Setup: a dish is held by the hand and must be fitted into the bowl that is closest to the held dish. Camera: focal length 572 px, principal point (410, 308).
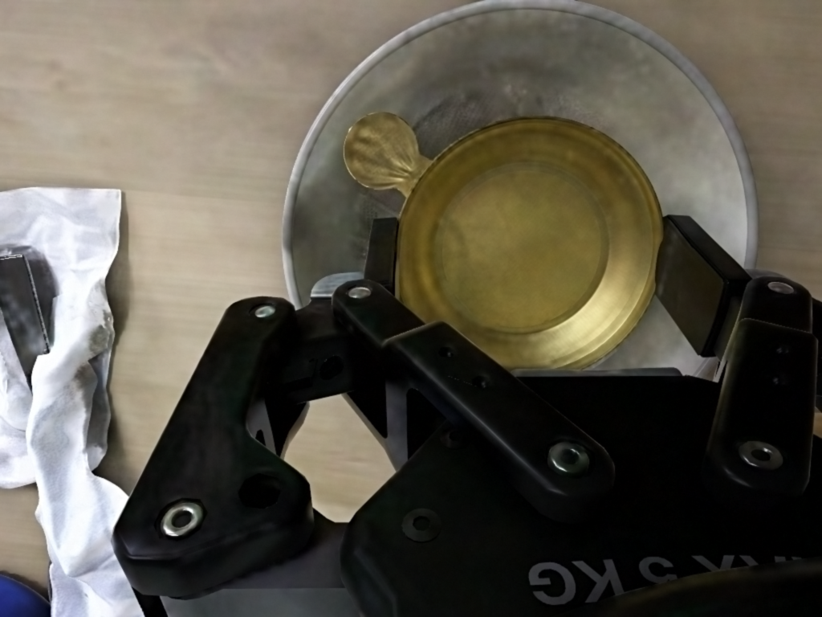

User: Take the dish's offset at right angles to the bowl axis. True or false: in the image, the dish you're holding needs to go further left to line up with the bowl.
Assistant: True
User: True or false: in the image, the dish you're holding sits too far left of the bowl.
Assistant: False
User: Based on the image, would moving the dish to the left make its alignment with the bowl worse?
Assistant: No
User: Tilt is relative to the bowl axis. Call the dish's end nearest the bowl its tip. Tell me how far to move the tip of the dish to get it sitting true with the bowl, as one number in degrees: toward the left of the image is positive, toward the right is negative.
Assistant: -4°
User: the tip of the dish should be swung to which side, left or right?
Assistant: right
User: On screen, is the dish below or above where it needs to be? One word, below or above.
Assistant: above
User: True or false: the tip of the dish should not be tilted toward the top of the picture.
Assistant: True
